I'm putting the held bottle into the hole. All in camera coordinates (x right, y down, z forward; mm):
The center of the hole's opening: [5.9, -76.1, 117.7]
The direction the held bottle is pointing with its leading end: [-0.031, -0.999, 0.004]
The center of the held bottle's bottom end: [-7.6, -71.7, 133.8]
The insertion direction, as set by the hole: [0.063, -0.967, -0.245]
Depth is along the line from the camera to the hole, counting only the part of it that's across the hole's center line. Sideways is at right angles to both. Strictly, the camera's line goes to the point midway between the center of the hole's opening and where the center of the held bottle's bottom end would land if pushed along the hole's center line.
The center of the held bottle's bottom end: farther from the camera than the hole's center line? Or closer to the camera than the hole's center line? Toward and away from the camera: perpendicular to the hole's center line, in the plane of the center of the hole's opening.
Farther

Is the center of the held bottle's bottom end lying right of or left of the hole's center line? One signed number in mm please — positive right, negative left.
-12.6

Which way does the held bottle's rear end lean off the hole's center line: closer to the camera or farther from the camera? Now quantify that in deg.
15° closer

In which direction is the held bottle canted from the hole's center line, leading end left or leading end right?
Left
